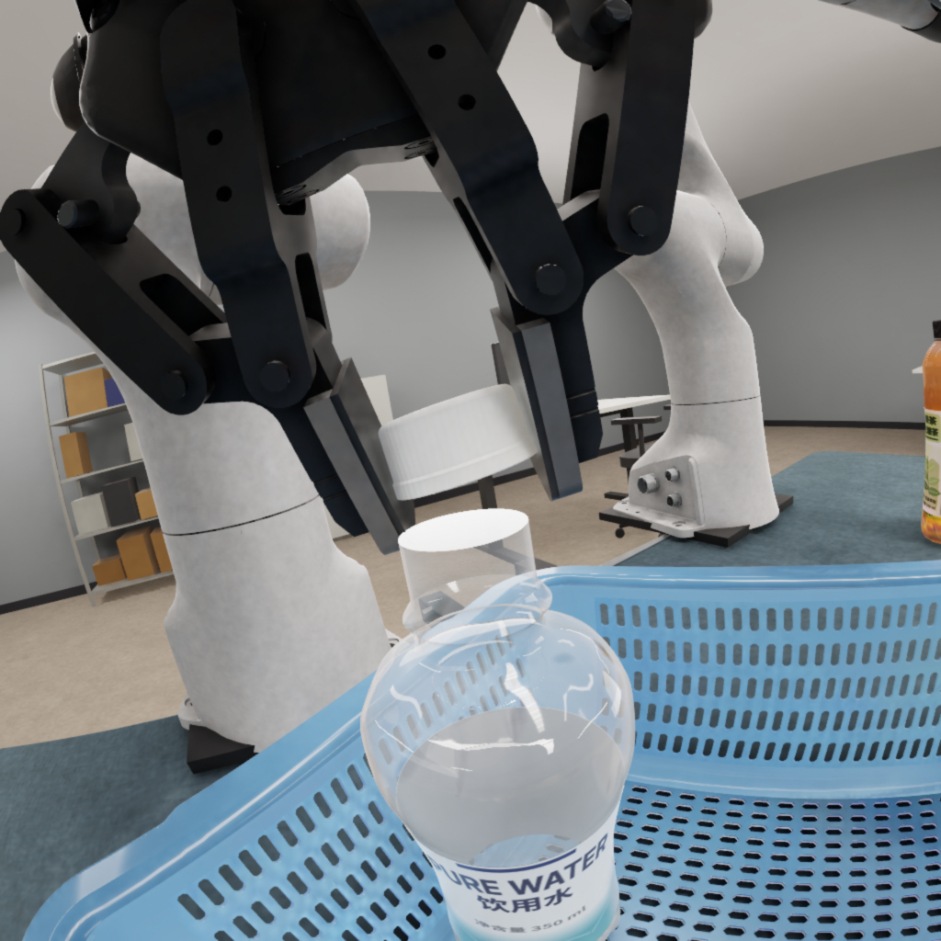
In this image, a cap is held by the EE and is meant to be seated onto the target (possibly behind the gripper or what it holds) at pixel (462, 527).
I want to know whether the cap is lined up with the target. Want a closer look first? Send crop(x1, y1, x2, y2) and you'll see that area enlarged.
crop(340, 360, 610, 630)
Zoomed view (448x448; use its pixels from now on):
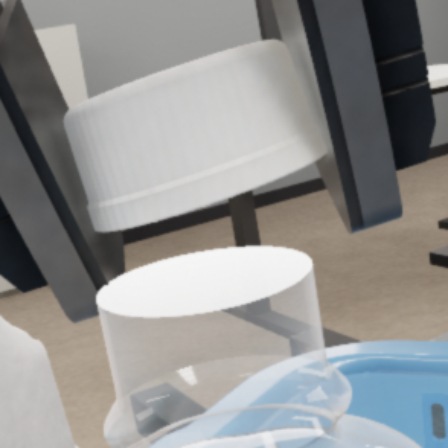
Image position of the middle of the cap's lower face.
(211, 189)
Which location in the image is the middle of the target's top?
(203, 277)
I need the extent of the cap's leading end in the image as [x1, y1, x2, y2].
[95, 149, 328, 232]
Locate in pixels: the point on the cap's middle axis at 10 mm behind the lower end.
(184, 112)
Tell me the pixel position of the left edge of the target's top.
(95, 295)
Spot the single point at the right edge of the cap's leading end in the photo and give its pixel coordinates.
(326, 149)
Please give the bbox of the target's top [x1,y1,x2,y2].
[96, 246, 311, 316]
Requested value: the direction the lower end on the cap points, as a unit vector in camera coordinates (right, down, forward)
[0.32, 0.94, 0.10]
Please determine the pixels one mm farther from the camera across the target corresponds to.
2.4
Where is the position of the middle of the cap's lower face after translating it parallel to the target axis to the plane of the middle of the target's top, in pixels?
(221, 252)
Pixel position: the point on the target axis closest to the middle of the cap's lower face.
(191, 208)
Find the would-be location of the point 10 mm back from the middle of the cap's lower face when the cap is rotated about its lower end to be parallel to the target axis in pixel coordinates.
(197, 109)
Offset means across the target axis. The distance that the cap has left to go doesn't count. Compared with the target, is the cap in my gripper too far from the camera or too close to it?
It's too far from the camera.
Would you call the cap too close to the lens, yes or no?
No
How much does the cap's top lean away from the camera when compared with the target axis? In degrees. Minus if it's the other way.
4
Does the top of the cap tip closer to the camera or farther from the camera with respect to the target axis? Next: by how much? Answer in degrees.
4° farther
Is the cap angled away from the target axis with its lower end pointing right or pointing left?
Right
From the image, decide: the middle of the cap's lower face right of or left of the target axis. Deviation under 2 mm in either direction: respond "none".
Right
